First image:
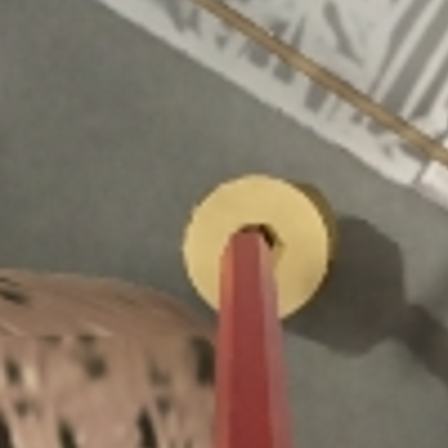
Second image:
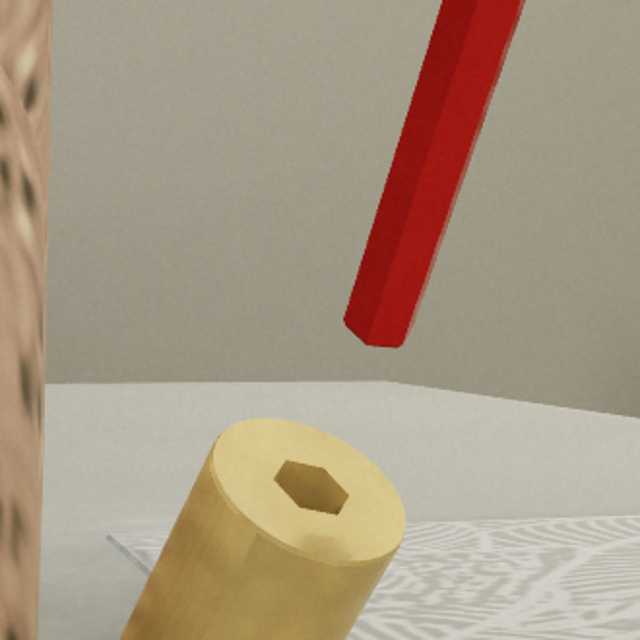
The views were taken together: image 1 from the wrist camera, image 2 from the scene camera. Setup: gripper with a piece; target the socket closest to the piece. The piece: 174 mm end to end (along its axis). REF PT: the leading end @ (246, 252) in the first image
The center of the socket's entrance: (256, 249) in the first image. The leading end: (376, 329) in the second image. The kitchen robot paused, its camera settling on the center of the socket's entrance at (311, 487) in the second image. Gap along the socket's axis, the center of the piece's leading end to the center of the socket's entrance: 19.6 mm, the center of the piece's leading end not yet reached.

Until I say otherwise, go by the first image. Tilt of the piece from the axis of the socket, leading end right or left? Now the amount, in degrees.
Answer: right, 2.1°
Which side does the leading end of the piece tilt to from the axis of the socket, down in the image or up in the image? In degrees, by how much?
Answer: up, 10.2°
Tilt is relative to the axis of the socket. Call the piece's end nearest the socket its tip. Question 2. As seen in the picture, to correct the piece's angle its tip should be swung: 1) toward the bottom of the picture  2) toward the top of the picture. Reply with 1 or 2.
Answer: 1
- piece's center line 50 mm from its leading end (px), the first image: (249, 346)
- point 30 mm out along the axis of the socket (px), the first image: (267, 257)
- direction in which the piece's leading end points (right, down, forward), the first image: [0.01, -0.30, 0.95]
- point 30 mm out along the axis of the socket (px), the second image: (432, 261)
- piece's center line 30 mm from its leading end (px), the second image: (462, 67)
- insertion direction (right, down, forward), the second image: [-0.45, 0.70, 0.56]
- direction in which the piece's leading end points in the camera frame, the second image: [-0.31, 0.68, 0.66]
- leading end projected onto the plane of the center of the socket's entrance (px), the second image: (301, 471)
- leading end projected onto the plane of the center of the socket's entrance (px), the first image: (241, 247)
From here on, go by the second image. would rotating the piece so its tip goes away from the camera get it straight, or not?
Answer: no
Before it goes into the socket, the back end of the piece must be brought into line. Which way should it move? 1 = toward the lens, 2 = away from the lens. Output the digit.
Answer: 2
